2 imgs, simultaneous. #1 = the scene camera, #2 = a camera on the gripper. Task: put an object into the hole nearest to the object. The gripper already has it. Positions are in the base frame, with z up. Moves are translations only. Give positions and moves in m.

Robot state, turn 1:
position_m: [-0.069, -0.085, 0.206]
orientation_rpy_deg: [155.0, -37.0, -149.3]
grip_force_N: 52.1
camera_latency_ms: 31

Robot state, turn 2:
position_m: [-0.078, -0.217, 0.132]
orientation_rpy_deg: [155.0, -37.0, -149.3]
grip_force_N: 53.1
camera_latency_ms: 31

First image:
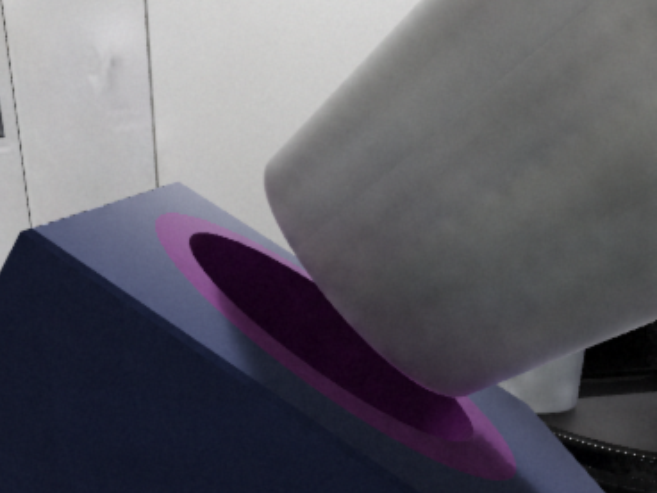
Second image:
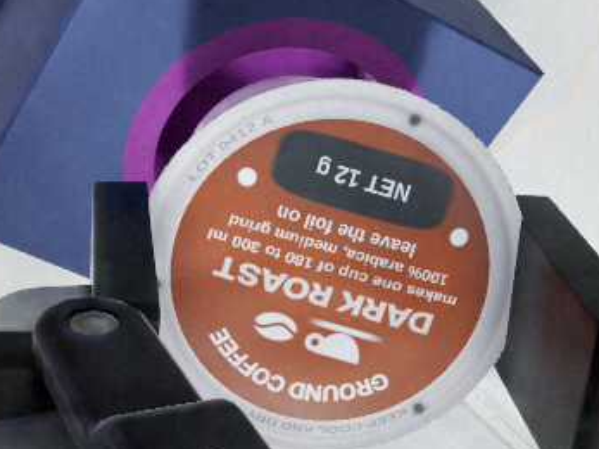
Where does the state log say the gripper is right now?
[-0.078, -0.217, 0.132]
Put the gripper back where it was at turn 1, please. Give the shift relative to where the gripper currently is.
[0.009, 0.132, 0.074]
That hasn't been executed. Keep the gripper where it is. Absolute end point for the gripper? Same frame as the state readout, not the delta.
[-0.078, -0.217, 0.132]
